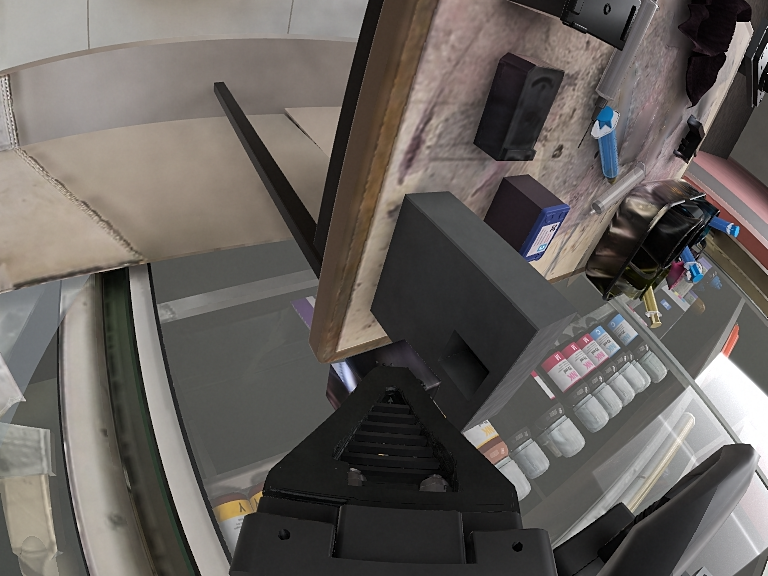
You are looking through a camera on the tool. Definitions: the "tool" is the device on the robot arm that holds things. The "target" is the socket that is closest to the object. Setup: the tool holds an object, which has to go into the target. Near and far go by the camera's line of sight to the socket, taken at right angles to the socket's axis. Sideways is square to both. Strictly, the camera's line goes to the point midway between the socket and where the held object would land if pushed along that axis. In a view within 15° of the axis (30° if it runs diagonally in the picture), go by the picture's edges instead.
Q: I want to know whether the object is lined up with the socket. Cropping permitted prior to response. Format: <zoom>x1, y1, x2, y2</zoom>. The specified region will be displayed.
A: <zoom>360, 290, 540, 470</zoom>
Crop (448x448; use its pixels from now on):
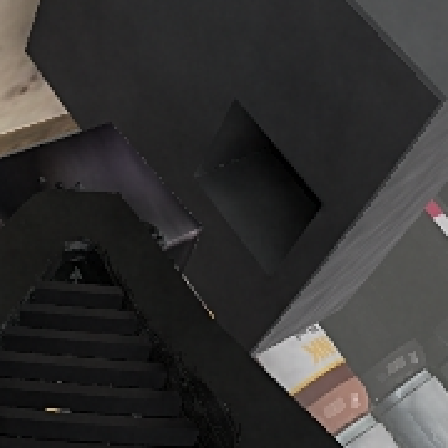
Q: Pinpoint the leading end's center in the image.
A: (138,217)
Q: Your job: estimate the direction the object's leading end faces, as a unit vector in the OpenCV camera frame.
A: [0.82, -0.19, 0.54]
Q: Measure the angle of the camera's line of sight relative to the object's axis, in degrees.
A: 57
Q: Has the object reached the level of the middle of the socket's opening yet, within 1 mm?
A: no
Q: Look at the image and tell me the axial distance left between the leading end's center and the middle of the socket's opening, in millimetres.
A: 30
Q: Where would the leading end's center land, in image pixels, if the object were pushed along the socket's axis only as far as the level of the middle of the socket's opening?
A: (256,170)
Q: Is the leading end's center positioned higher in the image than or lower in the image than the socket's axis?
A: higher
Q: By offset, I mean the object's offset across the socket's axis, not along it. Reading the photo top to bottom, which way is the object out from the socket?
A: Toward the top
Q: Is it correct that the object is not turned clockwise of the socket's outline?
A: Yes
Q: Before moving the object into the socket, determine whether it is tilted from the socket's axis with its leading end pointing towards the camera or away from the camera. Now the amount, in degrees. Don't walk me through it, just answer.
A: 1° away
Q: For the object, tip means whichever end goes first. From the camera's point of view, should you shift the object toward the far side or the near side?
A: The far side
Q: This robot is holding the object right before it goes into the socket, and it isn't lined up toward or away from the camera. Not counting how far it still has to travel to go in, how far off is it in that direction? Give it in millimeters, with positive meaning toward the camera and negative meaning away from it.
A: +3 mm
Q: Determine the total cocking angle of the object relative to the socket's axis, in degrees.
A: 2
